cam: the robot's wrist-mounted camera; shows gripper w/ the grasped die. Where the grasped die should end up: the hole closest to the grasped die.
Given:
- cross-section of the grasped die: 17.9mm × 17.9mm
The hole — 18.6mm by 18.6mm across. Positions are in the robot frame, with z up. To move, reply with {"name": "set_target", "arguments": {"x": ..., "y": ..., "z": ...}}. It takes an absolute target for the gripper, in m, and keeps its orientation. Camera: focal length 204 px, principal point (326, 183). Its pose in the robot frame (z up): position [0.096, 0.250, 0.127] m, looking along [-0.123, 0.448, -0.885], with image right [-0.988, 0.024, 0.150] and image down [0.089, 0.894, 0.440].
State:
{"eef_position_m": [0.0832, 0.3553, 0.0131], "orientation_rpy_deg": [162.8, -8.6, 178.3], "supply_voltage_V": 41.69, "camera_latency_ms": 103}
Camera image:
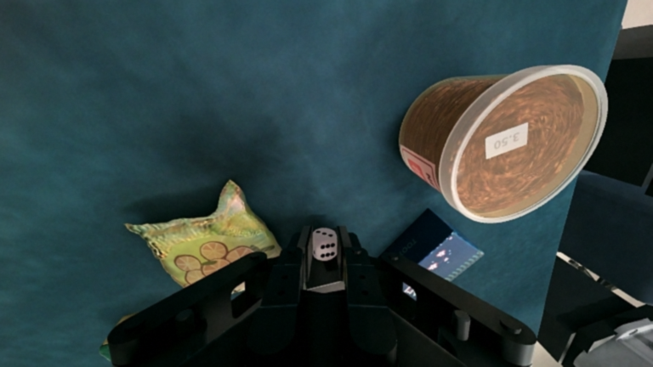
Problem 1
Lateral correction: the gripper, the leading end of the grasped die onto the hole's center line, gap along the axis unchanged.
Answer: {"name": "set_target", "arguments": {"x": 0.0754, "y": 0.3555, "z": 0.0178}}
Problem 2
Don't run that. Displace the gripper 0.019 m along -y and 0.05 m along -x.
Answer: {"name": "set_target", "arguments": {"x": 0.0332, "y": 0.3363, "z": 0.0131}}
